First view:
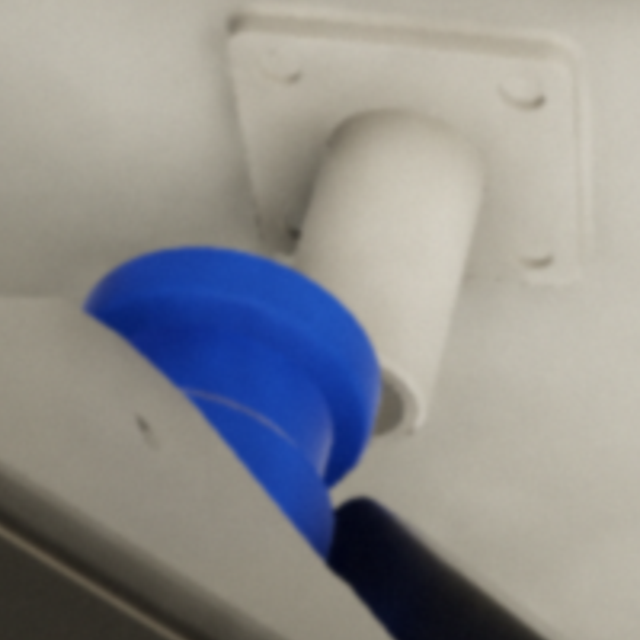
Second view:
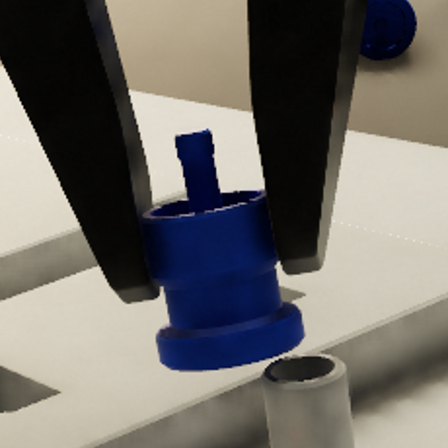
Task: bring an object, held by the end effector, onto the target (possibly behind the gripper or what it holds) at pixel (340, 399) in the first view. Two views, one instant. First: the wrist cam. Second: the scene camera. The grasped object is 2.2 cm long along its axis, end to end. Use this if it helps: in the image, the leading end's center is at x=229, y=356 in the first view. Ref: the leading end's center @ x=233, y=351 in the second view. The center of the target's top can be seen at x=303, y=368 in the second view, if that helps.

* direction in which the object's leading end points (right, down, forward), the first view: [0.23, -0.66, 0.71]
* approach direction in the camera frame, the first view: [0.26, -0.76, 0.59]
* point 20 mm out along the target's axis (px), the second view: x=278, y=173
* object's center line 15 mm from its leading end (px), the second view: x=205, y=203
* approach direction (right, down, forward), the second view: [0.15, 0.93, 0.34]
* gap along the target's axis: 2.1 mm
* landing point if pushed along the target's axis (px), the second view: x=235, y=371
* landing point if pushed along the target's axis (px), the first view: x=240, y=321
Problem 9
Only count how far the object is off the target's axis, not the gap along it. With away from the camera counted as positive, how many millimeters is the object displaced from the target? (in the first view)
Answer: -3.8 mm
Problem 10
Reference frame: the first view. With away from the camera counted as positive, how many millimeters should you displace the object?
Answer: 3.8 mm
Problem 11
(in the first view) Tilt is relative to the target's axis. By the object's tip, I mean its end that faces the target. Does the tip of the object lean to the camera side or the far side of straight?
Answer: It leans to the far side, by 9°.
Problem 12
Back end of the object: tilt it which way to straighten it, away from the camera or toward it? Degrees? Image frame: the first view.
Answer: Away from the camera, 9°
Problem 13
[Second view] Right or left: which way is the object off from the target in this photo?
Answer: It's off to the left.
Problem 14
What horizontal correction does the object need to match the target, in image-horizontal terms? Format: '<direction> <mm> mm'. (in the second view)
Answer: right 6.6 mm
